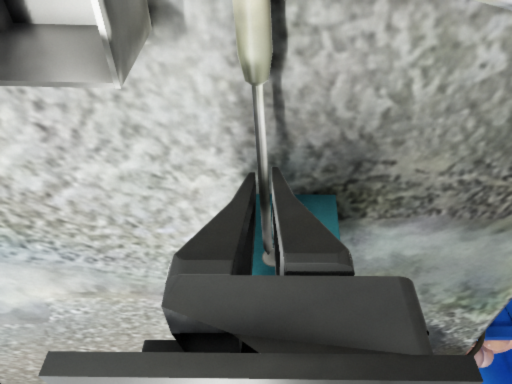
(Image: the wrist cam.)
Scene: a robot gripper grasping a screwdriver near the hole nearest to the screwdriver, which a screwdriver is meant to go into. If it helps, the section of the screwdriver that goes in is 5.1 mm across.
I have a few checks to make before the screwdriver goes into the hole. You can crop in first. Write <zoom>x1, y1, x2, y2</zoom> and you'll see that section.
<zoom>220, 210, 320, 310</zoom>
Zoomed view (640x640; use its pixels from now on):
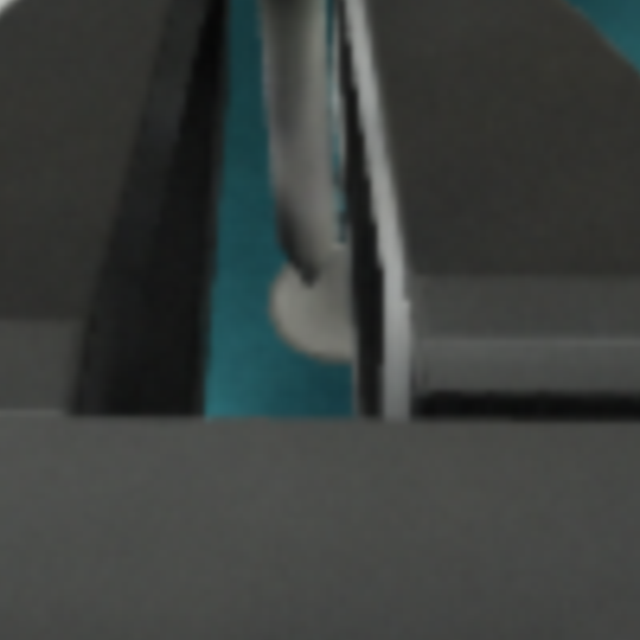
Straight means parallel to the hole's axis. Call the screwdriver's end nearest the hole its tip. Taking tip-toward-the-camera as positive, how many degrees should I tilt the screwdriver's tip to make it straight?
-15 degrees
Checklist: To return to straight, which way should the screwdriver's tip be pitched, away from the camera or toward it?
The tip should be pitched 15° away from the camera.
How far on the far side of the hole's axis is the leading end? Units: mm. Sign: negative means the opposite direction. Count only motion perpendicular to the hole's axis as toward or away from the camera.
0.4
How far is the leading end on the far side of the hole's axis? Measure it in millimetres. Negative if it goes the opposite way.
0.4
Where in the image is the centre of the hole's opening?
(340, 301)
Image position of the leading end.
(310, 284)
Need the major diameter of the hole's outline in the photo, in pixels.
128 px
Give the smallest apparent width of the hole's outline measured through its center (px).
105 px
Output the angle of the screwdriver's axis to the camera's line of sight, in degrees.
51°
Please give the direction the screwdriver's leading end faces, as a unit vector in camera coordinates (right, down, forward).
[0.07, 0.87, 0.50]
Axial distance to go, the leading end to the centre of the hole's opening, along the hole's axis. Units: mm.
2.1 mm
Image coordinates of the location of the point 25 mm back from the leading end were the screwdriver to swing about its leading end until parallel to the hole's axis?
(296, 89)
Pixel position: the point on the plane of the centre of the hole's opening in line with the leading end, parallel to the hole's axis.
(312, 298)
